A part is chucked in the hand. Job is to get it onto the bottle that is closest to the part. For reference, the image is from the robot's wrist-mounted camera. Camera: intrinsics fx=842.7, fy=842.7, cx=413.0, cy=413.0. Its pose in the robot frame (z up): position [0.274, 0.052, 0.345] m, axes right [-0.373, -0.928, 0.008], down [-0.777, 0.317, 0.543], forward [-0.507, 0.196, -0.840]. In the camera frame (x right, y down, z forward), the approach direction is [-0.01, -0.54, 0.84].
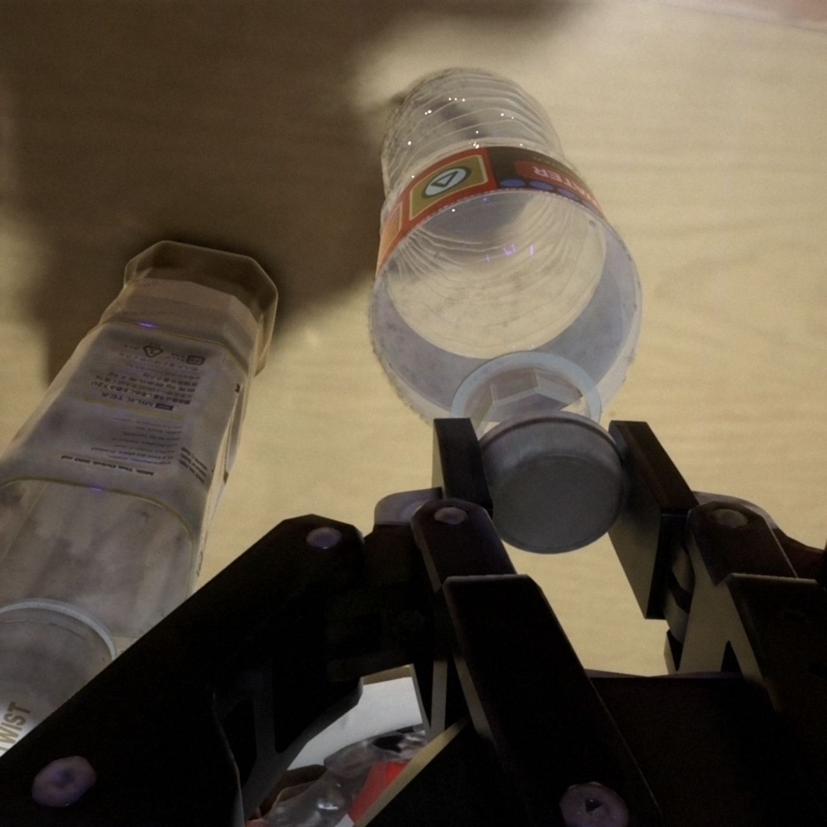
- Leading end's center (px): x=542, y=469
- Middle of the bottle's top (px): x=533, y=439
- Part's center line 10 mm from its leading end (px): x=550, y=501
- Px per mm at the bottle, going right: 5.1
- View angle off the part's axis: 36°
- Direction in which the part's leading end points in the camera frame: [-0.01, -0.52, 0.85]

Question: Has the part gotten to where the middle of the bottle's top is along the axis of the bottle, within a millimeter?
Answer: No
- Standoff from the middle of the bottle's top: 7.5 mm
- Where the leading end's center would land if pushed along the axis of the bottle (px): x=537, y=447
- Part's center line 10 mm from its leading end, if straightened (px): x=549, y=502

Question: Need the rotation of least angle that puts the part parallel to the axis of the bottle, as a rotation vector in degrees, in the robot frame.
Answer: [-1, -1, 0]

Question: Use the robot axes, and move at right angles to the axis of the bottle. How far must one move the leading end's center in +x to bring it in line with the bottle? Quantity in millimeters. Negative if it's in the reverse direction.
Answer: 2.2

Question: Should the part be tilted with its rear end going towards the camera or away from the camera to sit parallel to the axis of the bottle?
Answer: Away

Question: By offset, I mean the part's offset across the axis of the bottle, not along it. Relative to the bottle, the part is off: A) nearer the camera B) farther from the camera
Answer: B

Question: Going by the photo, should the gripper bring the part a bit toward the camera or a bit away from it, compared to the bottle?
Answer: A bit toward the camera, 2.2 mm.

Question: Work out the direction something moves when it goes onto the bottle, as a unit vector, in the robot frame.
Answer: [0.00, 0.00, -1.00]
